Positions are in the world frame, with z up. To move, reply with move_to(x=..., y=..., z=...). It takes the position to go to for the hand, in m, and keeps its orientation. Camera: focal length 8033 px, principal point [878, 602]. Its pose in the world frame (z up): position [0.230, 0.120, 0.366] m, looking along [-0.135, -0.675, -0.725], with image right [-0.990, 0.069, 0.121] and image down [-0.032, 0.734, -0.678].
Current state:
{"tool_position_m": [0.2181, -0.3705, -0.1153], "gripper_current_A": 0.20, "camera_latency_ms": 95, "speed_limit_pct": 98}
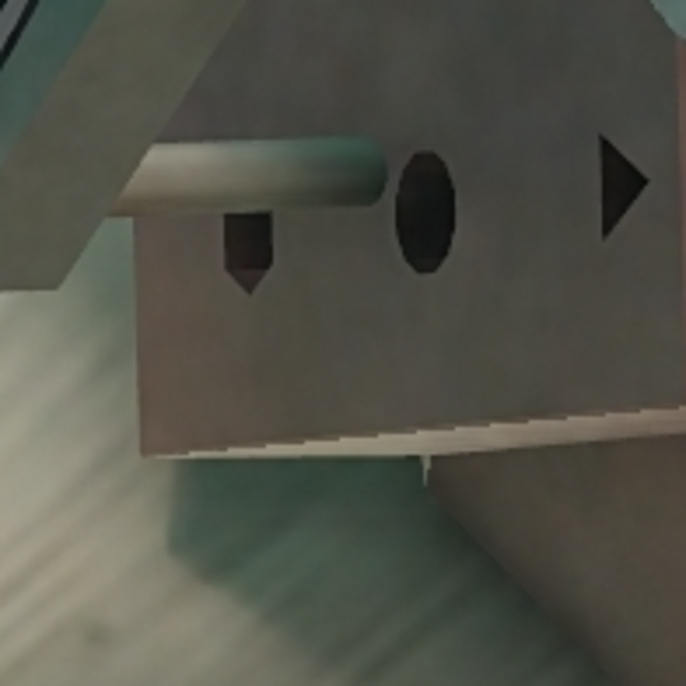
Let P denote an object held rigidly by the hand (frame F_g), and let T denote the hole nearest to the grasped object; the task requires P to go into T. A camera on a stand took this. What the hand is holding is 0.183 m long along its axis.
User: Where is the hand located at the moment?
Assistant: [0.2181, -0.3705, -0.1153]
